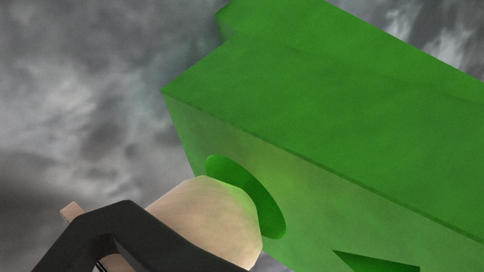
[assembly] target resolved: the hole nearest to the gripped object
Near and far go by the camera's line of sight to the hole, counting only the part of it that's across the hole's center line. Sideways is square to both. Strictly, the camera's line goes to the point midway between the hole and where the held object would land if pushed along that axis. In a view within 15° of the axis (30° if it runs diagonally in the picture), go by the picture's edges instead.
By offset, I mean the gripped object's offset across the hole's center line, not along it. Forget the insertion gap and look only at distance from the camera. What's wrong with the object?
Too close to the camera.

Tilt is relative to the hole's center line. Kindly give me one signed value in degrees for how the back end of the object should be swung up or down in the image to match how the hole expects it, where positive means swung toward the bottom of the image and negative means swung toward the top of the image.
+4°

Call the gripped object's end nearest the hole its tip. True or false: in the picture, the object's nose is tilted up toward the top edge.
False

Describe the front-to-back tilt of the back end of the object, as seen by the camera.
Leaning away from the camera

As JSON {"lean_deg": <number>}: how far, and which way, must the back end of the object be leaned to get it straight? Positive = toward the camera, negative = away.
{"lean_deg": 3}
